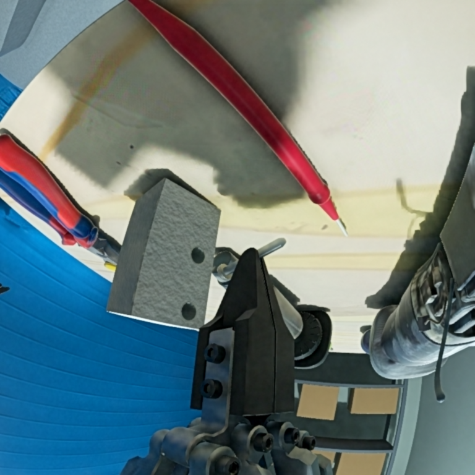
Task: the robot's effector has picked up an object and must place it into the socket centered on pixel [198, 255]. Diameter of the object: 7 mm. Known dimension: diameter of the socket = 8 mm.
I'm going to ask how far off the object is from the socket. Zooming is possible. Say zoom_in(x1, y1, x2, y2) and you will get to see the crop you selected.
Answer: zoom_in(180, 240, 290, 350)
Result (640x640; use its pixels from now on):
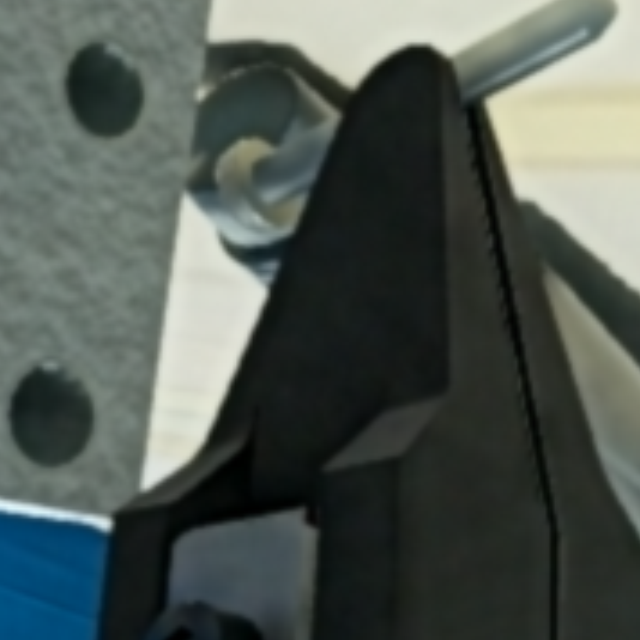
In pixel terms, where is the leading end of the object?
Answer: [239, 197]
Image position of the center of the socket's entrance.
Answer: [105, 90]
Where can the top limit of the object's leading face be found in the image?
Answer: [220, 154]
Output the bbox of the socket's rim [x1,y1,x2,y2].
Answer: [66, 42, 143, 138]
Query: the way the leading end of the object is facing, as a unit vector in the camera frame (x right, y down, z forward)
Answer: [-0.77, 0.46, 0.45]
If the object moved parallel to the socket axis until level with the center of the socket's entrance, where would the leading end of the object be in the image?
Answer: [113, 216]
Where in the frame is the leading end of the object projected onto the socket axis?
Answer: [229, 58]
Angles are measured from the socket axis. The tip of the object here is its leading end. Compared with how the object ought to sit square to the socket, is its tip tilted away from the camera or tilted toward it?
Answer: Toward it
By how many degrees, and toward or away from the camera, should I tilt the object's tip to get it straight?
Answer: 12.3 degrees, away from the camera.
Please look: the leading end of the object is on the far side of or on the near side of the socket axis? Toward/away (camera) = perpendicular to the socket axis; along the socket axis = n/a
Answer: near side
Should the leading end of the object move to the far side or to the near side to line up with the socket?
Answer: far side
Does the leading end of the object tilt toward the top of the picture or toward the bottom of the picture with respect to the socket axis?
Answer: down
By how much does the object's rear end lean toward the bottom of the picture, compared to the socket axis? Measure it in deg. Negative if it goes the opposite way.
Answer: -14.6
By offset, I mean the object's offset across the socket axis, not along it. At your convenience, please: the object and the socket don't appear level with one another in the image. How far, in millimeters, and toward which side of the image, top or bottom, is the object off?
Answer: Toward the bottom, 10 mm
